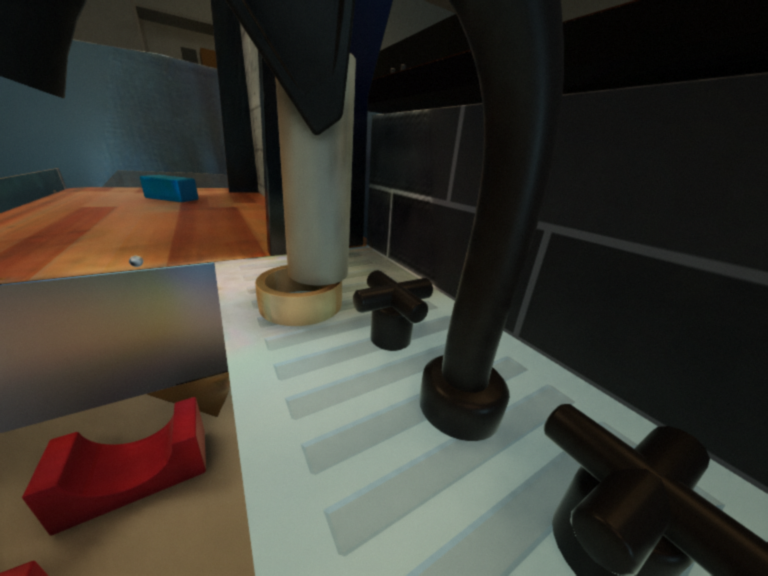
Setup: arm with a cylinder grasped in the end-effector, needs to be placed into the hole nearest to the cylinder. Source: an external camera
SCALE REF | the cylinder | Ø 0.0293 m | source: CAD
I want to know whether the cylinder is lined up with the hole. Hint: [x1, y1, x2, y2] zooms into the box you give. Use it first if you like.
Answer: [210, 90, 460, 340]
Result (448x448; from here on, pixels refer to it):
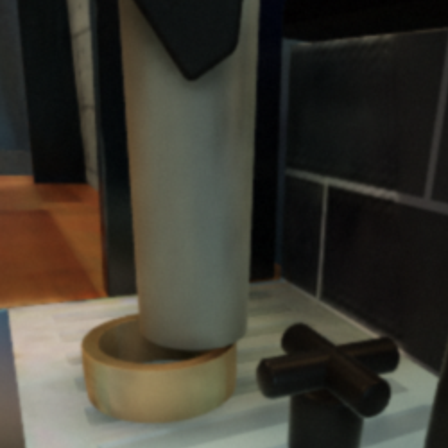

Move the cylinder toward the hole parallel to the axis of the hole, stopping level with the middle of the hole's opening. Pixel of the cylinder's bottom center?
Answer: [195, 333]

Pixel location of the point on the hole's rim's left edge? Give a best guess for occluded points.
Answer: [97, 339]

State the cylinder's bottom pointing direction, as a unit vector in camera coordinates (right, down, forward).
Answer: [-0.09, 0.89, 0.44]

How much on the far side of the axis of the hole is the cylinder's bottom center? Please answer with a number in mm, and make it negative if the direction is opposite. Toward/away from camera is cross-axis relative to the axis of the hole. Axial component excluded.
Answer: 2.1

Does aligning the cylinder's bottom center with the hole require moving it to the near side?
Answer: Yes

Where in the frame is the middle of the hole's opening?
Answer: [161, 337]

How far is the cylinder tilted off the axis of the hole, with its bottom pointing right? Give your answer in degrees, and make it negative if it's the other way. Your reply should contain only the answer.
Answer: -1

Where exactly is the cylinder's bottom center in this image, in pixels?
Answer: [194, 328]

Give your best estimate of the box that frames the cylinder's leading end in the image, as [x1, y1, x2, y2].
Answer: [140, 309, 247, 351]

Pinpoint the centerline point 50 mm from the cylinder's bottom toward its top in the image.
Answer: [192, 135]

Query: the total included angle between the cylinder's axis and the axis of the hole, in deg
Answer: 2 degrees
